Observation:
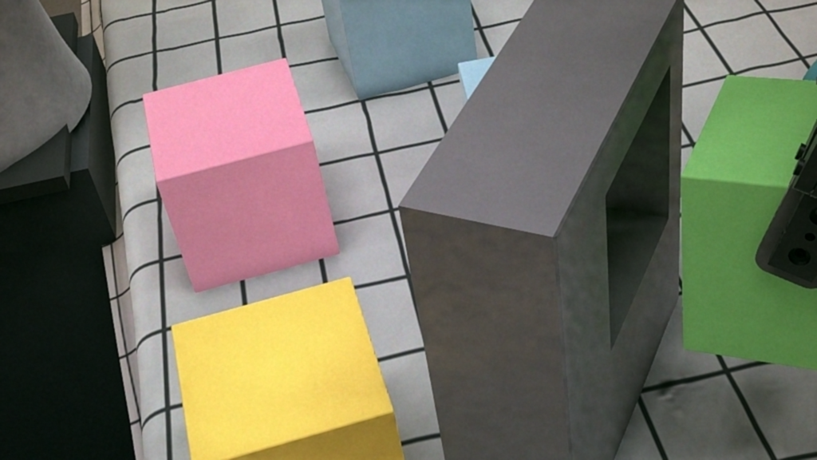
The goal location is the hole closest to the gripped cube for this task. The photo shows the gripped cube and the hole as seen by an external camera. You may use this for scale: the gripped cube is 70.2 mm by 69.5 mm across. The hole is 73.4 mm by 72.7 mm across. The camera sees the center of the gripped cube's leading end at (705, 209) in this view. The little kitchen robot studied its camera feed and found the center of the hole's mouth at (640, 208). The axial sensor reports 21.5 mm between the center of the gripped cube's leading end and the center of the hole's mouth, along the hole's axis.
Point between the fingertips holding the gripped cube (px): (805, 208)
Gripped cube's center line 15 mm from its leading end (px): (749, 214)
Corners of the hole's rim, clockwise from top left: (670, 64), (668, 218), (610, 352), (605, 195)
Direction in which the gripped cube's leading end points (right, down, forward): [-0.91, -0.12, 0.40]
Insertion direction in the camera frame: [-0.90, -0.19, 0.39]
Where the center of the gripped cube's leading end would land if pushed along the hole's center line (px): (644, 198)
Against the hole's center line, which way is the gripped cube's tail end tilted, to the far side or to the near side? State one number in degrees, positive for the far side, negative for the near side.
-1
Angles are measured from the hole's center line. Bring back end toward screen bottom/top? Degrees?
Toward screen bottom, 4°
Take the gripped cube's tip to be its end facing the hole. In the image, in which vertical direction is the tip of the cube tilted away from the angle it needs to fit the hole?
Down
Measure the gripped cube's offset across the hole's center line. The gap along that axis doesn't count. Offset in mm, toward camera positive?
-2.9 mm
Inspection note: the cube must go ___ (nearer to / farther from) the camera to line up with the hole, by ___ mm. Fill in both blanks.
Nearer to, 2.9 mm
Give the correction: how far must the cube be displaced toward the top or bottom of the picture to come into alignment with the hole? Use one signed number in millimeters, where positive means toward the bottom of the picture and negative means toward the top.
+3.6 mm
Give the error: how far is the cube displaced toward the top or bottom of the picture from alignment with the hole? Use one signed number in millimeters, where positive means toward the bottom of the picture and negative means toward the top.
-3.6 mm
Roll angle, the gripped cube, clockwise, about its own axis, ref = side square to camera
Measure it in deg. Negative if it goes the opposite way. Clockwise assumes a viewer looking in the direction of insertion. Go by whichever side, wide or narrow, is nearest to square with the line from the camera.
-33
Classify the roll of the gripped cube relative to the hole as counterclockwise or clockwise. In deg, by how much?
Clockwise, 8°
